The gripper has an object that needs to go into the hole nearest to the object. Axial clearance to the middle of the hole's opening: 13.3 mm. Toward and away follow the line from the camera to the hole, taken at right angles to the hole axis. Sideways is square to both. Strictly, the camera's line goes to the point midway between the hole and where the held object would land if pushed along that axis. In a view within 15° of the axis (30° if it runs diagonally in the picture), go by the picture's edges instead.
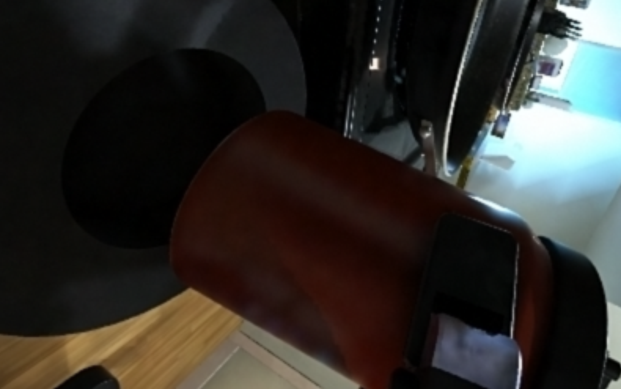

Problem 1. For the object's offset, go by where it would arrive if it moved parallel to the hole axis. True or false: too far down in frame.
True

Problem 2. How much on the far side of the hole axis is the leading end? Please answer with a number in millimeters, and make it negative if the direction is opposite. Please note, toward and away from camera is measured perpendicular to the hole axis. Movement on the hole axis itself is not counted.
+19.4

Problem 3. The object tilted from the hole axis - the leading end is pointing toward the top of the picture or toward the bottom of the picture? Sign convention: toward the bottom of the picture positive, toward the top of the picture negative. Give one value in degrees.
-0.4

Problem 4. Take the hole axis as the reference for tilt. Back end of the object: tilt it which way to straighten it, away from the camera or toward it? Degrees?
Toward the camera, 11.4°

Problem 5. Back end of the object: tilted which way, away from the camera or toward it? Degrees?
Away from the camera, 11.4°
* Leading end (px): (243, 190)
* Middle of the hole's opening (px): (191, 151)
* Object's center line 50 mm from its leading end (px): (356, 248)
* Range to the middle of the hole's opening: 13.9 cm
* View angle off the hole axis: 43.5 deg
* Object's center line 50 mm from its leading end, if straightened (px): (352, 245)
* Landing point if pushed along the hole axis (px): (219, 178)
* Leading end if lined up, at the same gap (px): (218, 164)
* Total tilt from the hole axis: 11.4 deg
